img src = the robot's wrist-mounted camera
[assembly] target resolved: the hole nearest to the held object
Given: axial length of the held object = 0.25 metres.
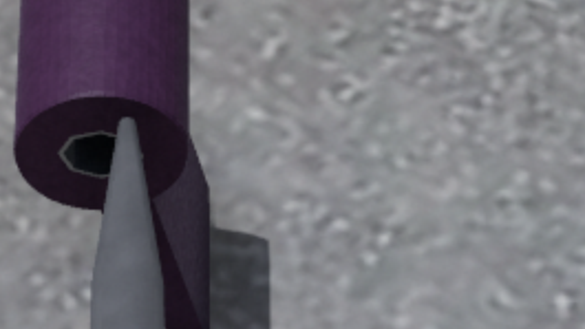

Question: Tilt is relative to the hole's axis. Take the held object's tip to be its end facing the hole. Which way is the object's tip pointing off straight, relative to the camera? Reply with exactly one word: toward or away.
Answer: away
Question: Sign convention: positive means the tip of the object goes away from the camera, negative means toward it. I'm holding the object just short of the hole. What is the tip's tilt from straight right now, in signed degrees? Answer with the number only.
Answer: 4
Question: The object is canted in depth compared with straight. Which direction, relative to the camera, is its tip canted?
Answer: Away from the camera
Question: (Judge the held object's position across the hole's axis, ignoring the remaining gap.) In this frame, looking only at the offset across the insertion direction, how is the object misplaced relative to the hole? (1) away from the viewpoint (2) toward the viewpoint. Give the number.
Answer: 2
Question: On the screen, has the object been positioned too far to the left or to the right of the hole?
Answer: It has been positioned too far to the right.
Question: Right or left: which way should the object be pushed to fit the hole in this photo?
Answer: It should be pushed to the left.
